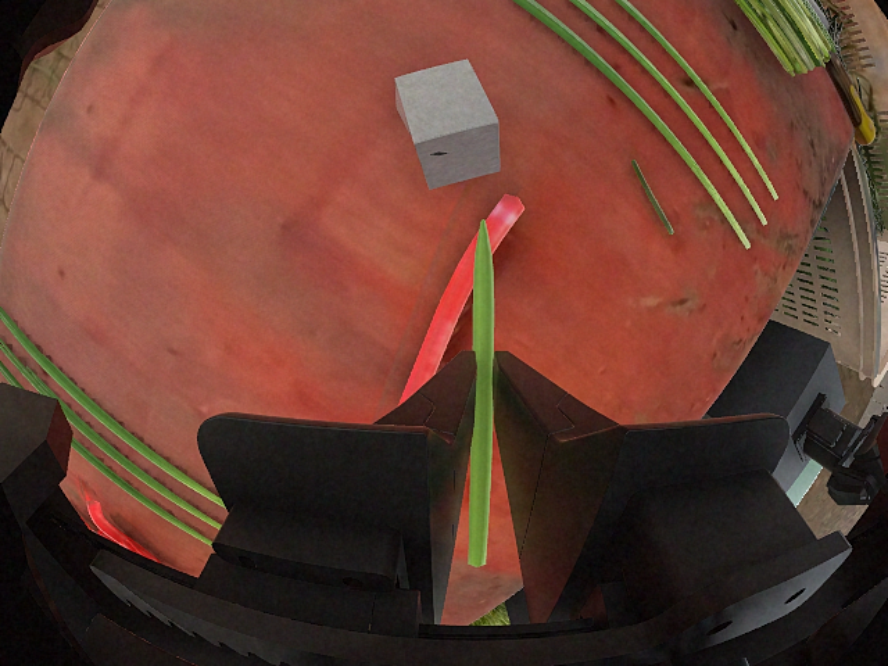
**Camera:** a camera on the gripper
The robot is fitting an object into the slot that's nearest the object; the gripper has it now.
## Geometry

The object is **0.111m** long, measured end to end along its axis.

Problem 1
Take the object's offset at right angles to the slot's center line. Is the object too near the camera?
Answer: No
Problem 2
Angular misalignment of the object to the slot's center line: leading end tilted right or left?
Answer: right
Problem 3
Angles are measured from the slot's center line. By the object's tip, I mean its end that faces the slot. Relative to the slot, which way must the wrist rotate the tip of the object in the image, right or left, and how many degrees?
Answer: Left, 15 degrees
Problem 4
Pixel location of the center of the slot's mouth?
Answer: [439, 153]
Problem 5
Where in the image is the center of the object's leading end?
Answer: [483, 219]
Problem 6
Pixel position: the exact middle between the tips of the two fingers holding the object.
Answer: [480, 367]
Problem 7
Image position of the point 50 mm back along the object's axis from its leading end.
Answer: [483, 370]
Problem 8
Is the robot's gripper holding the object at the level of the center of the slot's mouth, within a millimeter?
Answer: no
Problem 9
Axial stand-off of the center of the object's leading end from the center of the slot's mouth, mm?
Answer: 26 mm
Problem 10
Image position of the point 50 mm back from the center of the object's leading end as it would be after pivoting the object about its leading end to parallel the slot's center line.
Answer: [527, 364]
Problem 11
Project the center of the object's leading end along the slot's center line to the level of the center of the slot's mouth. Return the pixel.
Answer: [463, 161]
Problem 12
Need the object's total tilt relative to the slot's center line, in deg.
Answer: 15°
